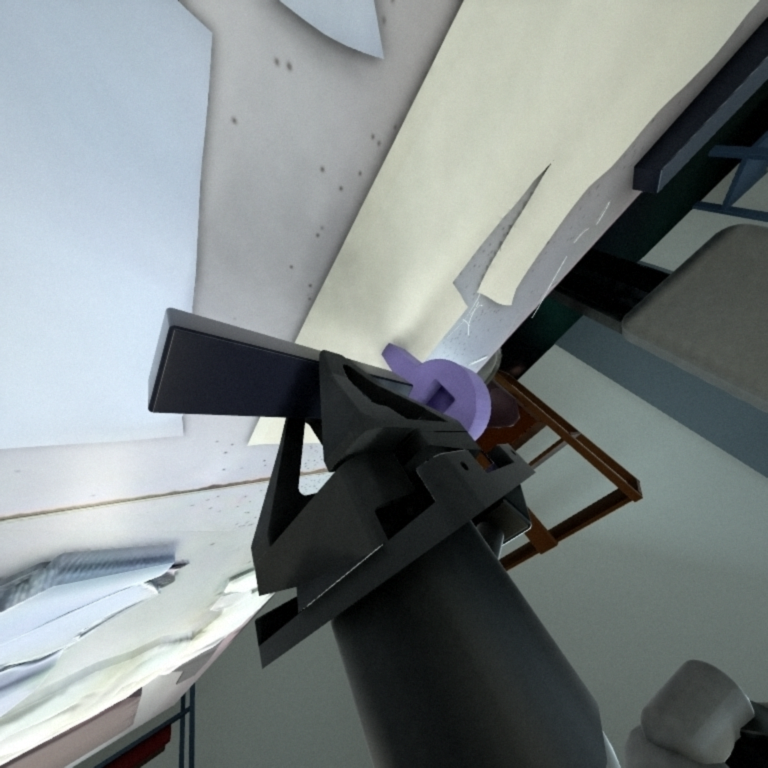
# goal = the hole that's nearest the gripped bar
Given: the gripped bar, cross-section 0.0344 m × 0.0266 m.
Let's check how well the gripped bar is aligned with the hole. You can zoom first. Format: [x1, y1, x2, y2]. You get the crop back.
[200, 230, 530, 560]
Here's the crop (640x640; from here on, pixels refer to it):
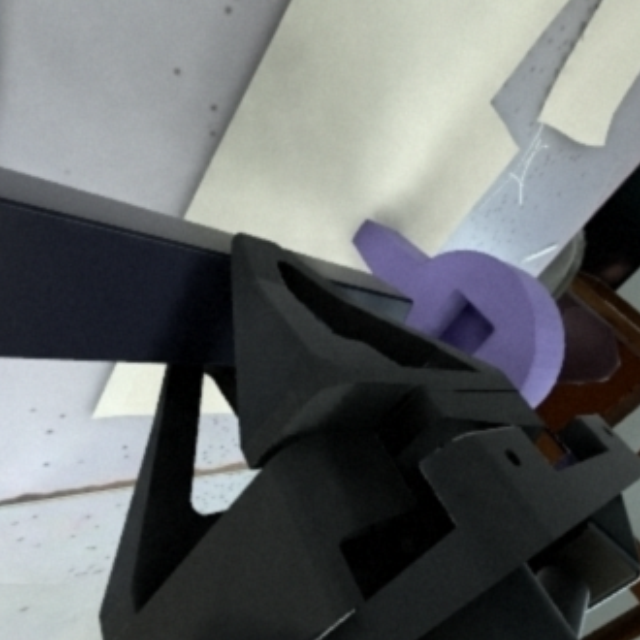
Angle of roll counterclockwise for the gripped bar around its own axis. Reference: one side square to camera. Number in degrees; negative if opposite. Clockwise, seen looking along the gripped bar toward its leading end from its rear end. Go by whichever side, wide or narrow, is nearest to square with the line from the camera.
-22
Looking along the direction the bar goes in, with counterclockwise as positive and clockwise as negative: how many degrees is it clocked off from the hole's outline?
13°
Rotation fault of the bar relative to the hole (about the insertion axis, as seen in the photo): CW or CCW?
CCW
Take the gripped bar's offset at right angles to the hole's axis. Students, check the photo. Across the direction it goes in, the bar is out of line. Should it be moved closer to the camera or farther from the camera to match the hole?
Closer
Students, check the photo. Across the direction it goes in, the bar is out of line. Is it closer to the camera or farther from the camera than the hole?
Farther
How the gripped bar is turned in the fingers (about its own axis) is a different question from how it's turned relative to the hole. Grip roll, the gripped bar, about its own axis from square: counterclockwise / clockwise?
Counterclockwise
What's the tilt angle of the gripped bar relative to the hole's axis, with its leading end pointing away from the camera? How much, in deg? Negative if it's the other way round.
3
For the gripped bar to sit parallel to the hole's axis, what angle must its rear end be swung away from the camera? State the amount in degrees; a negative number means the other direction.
3
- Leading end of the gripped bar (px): [376, 322]
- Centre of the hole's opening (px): [450, 336]
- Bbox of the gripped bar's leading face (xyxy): [340, 273, 416, 373]
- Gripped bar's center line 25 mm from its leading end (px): [336, 315]
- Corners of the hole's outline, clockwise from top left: [456, 287], [496, 328], [444, 386], [410, 342]
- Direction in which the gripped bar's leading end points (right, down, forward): [0.65, 0.14, 0.74]
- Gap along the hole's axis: 33.6 mm
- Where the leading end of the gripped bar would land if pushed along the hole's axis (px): [422, 330]
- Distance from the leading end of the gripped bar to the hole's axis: 16.0 mm
